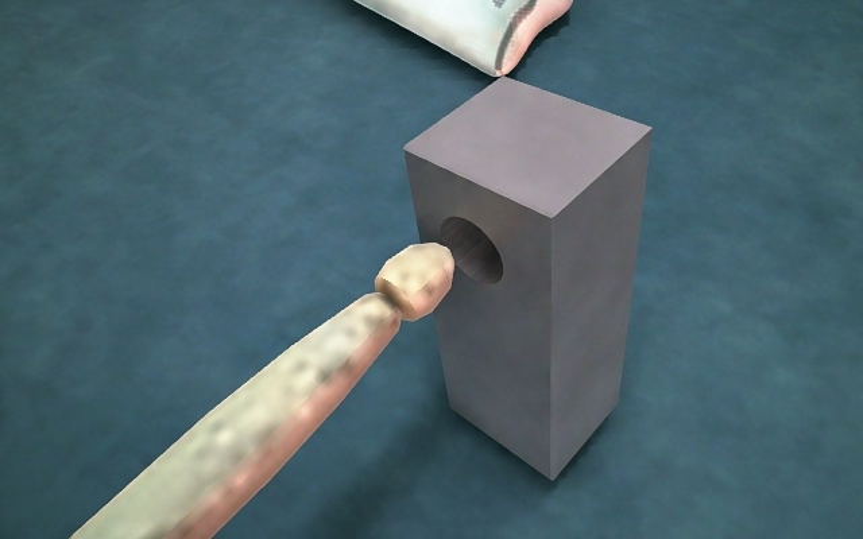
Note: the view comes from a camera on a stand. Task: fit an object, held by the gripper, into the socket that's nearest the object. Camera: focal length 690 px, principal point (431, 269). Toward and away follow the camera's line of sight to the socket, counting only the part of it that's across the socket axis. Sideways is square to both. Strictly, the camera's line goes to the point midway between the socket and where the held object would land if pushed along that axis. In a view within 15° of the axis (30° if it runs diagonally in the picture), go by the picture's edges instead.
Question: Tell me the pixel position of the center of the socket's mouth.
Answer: (471, 251)
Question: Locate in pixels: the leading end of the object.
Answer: (447, 250)
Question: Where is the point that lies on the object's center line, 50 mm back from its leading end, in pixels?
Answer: (267, 420)
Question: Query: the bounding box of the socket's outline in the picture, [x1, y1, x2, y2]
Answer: [440, 216, 503, 284]
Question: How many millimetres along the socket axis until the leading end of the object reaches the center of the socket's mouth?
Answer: 1 mm
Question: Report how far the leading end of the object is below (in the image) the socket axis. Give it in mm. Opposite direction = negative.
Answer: -3
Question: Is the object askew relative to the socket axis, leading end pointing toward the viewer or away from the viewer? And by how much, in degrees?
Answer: Toward, 4°
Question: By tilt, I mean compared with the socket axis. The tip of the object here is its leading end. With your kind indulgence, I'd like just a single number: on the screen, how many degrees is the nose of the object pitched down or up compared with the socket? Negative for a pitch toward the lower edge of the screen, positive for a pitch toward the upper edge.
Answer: +3°
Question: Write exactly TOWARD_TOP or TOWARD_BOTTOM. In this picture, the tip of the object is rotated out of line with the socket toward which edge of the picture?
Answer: TOWARD_TOP
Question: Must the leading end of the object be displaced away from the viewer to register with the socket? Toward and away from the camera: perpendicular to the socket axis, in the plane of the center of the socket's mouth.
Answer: No
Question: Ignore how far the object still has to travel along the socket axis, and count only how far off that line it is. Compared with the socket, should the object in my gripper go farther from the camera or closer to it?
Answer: It should go closer to the camera.
